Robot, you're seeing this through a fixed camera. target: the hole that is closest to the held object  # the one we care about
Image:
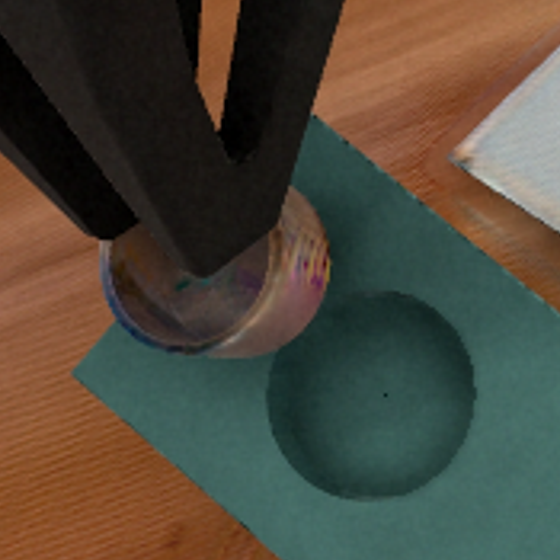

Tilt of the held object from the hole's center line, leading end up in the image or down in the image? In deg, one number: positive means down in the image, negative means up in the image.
-4

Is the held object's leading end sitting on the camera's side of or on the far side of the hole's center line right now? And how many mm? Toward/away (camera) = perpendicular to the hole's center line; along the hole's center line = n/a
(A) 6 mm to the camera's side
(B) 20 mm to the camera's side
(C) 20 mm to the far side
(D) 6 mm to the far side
C

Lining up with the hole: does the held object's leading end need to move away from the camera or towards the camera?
Towards

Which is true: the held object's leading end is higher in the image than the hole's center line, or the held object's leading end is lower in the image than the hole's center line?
Higher

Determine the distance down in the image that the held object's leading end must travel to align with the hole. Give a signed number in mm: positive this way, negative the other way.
14
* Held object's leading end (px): (244, 265)
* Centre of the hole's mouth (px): (370, 394)
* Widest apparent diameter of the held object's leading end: 185 px
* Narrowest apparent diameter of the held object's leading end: 165 px
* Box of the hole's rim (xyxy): [267, 289, 475, 501]
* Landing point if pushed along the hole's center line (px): (271, 274)
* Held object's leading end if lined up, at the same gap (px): (350, 392)
